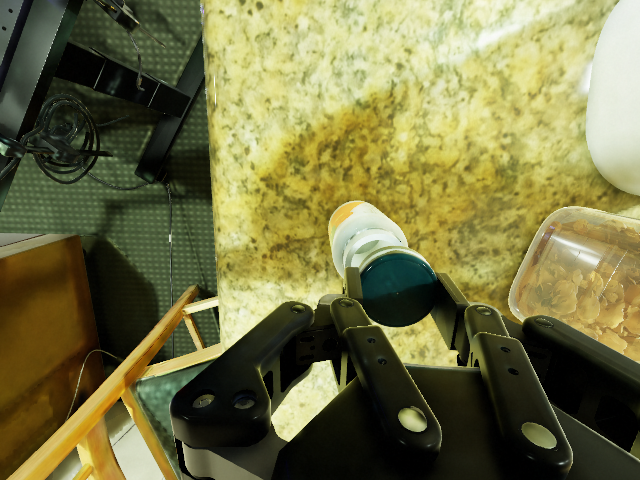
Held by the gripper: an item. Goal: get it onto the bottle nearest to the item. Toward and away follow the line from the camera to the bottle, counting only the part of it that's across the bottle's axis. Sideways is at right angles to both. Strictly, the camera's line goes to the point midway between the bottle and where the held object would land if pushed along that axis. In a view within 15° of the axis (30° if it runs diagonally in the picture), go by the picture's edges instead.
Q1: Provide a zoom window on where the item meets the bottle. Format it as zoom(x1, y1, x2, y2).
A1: zoom(350, 200, 500, 350)
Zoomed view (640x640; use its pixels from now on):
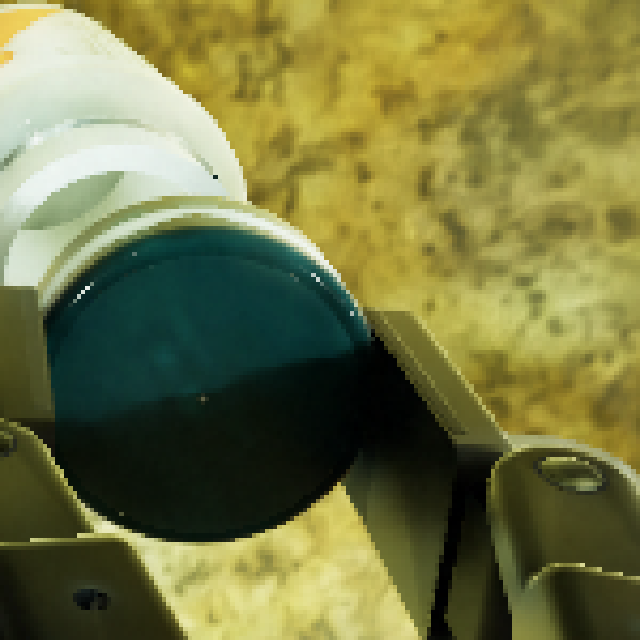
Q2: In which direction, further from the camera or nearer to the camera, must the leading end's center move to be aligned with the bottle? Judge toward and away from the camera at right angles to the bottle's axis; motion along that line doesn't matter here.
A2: nearer
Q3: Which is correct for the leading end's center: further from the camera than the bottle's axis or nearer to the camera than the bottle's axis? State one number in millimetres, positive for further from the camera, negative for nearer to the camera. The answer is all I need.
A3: 4.8
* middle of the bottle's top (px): [117, 279]
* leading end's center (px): [184, 346]
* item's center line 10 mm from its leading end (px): [196, 381]
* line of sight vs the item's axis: 26°
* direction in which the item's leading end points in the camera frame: [0.08, -0.29, 0.95]
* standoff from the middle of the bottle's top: 18.1 mm
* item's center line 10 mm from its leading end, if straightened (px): [203, 379]
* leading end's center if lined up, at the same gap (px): [143, 327]
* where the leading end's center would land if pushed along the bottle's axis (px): [154, 296]
